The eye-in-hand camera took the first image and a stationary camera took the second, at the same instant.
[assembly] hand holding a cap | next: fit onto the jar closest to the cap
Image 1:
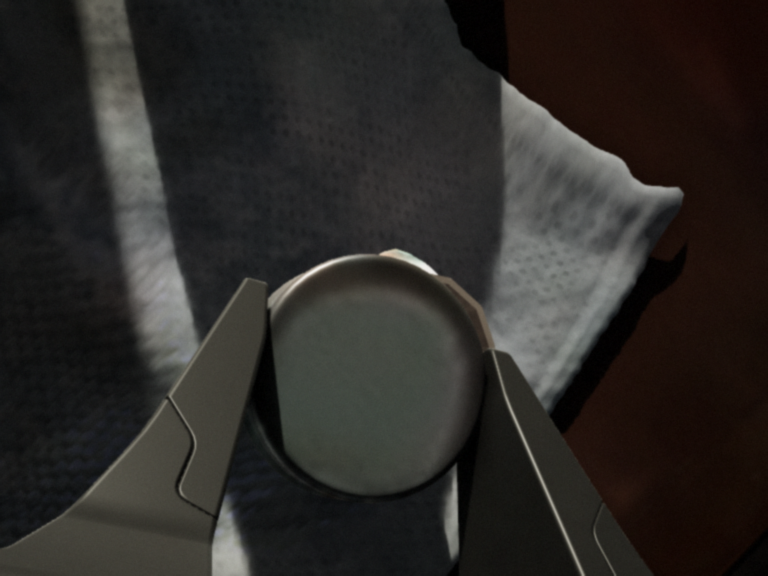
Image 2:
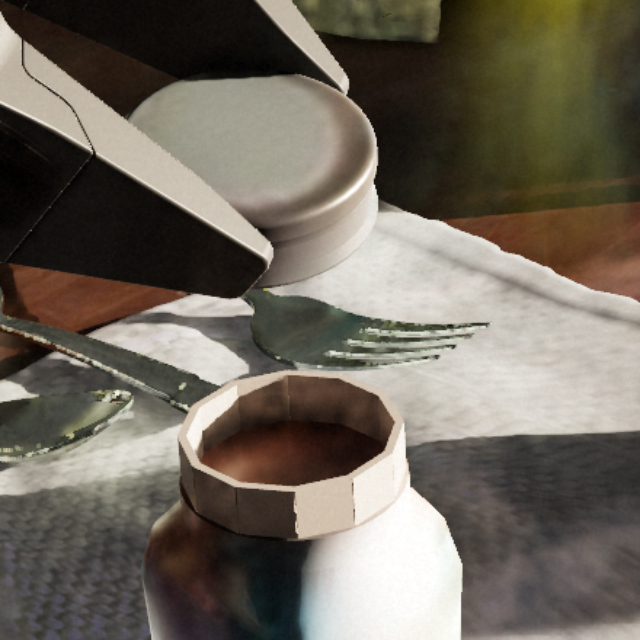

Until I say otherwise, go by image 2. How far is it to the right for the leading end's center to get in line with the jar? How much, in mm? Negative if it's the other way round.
4.6
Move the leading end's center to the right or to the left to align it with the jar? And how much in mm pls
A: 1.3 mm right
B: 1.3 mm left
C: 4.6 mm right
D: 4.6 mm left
C
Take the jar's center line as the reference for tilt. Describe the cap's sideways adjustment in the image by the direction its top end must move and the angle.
Left, 3°
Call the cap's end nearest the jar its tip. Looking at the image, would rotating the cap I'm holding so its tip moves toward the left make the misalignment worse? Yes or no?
Yes
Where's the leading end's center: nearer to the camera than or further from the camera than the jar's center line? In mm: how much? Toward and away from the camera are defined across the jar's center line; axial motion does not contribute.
further, 18.5 mm
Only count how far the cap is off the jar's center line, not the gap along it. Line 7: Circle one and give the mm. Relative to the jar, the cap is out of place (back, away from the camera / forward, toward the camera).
Back, away from the camera, 18.5 mm
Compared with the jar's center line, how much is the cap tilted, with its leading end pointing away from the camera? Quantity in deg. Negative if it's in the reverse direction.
11
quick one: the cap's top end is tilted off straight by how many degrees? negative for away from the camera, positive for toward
+11°
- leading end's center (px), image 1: (352, 379)
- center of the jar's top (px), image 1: (415, 350)
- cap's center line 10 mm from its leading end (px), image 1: (370, 376)
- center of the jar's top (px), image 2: (290, 428)
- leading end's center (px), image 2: (245, 206)
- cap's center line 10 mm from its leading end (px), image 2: (244, 156)
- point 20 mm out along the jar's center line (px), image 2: (283, 320)
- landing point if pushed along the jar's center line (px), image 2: (258, 370)
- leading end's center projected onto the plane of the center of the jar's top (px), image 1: (333, 378)
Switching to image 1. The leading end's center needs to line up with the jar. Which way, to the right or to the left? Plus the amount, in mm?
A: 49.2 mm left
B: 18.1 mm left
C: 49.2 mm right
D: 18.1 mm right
D
